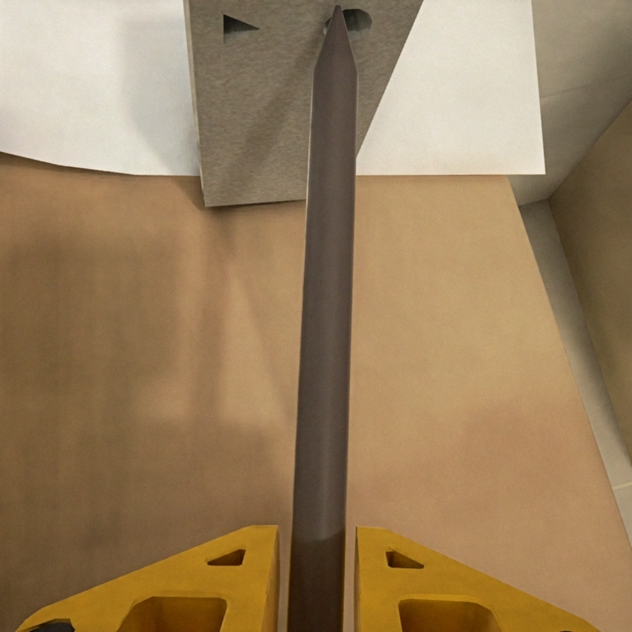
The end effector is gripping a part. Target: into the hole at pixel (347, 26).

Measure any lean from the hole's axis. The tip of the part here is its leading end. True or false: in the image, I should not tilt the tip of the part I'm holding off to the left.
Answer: False

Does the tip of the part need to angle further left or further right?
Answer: Further left

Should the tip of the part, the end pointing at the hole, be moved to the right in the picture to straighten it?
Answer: No

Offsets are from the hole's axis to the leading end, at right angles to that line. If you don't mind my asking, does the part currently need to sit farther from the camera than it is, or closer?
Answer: farther

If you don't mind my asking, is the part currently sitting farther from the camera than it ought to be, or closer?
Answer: closer

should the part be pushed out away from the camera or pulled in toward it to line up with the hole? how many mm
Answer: pushed out away from the camera, 8 mm

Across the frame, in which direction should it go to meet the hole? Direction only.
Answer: right

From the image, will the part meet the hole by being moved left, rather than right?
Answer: No

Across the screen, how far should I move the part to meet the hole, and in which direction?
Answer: 1 mm to the right
